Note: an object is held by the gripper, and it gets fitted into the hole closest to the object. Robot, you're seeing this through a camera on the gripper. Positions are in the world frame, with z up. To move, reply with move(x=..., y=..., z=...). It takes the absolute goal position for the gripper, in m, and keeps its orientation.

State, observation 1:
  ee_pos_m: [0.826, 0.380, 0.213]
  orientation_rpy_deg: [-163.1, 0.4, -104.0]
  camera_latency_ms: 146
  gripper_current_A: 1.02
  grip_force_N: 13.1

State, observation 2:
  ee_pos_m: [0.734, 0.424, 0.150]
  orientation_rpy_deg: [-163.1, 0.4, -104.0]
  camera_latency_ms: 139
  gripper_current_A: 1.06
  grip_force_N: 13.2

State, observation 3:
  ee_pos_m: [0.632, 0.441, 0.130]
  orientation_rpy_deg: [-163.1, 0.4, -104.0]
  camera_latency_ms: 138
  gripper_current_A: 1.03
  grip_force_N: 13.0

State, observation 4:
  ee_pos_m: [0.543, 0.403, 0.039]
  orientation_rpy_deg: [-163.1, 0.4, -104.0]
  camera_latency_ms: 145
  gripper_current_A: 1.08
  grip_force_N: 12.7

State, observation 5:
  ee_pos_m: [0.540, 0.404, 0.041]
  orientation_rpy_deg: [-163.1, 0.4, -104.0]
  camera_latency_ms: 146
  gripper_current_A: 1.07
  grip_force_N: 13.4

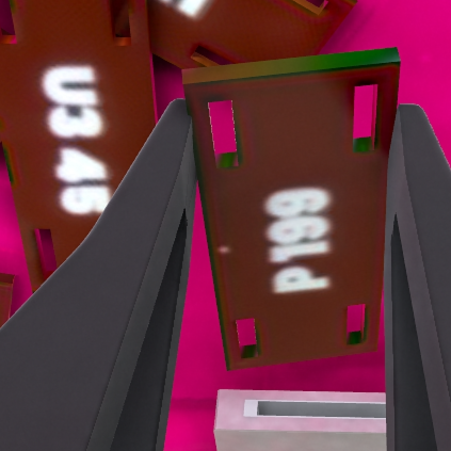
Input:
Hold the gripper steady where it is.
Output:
move(x=0.540, y=0.404, z=0.041)

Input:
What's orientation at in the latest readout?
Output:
[-163.1, 0.4, -104.0]
